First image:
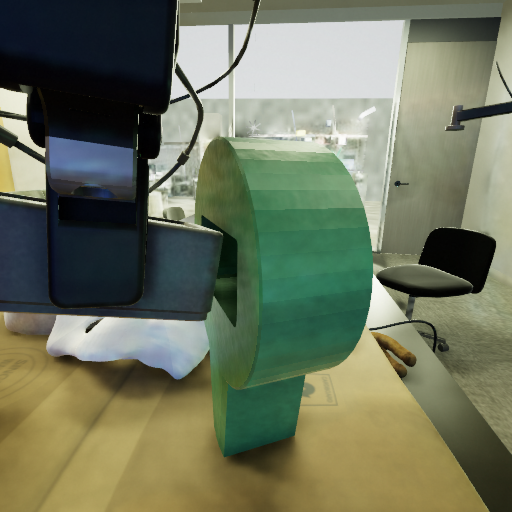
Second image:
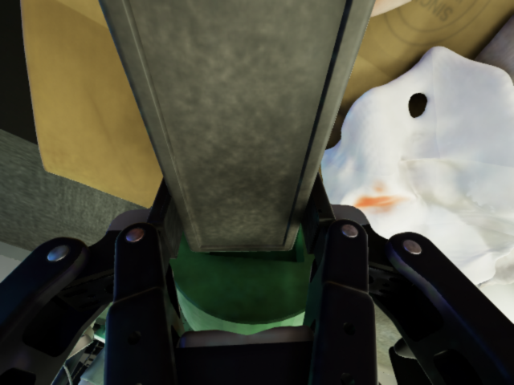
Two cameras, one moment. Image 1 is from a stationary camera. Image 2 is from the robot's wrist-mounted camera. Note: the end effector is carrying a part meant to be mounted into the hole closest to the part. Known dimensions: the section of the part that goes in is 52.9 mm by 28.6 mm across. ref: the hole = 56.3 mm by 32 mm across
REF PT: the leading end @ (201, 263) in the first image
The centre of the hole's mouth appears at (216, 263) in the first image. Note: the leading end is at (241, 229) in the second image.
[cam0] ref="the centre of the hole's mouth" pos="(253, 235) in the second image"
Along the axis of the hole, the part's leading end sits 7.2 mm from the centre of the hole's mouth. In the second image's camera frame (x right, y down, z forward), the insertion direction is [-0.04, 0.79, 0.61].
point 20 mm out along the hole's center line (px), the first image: (165, 267)
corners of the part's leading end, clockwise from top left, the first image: (195, 223), (226, 233), (211, 321), (185, 283)
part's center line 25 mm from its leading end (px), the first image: (131, 255)
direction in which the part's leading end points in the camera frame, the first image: [0.92, 0.12, 0.38]
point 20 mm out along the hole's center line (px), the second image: (254, 210)
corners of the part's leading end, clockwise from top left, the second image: (198, 209), (284, 209), (290, 251), (191, 253)
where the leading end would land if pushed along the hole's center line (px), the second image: (241, 238)
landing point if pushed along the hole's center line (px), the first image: (220, 262)

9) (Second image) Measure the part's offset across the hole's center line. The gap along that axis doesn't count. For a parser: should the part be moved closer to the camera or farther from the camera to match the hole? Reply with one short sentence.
It should be moved farther from the camera.

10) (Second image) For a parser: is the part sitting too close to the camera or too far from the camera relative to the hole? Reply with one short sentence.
It is too close to the camera.

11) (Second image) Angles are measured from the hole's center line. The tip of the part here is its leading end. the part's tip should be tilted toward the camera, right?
yes

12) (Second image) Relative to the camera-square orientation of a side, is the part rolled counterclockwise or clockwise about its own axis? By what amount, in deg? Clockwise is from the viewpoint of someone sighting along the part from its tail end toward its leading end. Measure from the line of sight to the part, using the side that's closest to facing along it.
clockwise, 0.9°

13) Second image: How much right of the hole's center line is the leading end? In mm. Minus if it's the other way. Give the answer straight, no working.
-7

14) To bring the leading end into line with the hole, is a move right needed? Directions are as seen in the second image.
yes

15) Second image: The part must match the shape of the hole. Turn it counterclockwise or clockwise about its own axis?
clockwise

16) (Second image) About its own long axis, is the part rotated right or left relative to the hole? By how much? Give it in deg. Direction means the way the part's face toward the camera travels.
right, 6.5°

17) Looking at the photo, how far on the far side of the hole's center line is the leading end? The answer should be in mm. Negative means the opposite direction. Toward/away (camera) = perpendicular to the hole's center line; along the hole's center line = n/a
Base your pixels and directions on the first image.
-7

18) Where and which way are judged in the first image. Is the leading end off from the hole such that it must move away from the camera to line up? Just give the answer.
yes
